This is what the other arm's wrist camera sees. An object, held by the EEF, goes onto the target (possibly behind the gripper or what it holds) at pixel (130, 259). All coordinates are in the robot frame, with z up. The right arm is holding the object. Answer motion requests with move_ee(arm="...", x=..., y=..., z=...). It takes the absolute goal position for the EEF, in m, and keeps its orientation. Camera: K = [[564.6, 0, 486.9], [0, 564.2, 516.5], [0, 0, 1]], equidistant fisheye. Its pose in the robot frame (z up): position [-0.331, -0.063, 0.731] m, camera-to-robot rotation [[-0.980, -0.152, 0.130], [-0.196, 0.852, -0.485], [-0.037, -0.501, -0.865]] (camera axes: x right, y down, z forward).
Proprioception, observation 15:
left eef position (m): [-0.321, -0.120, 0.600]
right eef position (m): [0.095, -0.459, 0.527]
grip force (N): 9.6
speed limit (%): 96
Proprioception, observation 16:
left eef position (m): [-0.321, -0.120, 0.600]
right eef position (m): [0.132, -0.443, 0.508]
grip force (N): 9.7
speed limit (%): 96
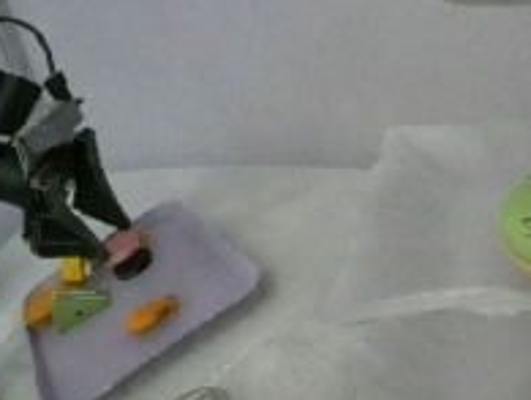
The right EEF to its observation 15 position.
move_ee(arm="right", x=0.095, y=-0.459, z=0.527)
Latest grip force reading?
9.7 N
